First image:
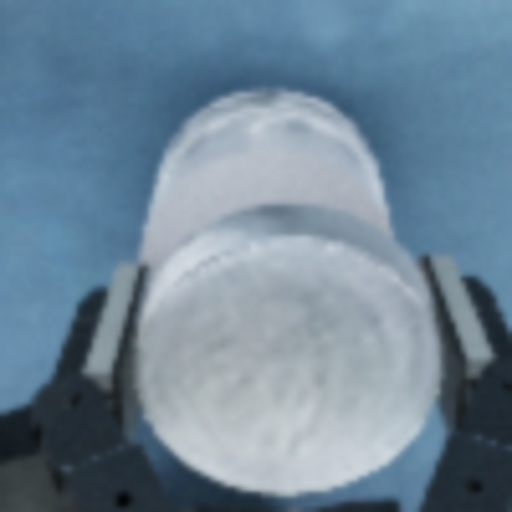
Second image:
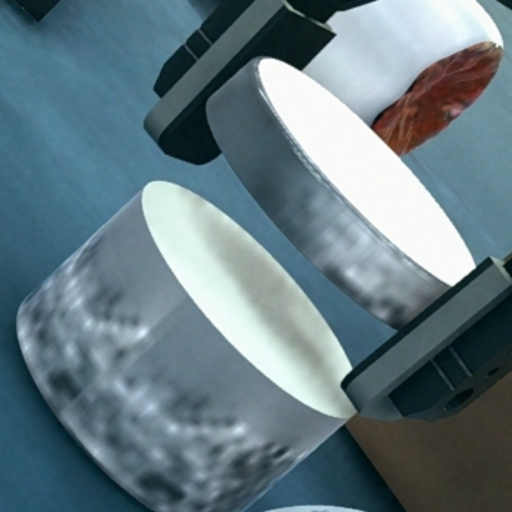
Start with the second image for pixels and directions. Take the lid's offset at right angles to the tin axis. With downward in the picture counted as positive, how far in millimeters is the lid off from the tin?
-2 mm
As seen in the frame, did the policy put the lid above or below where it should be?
Above
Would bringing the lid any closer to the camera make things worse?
No
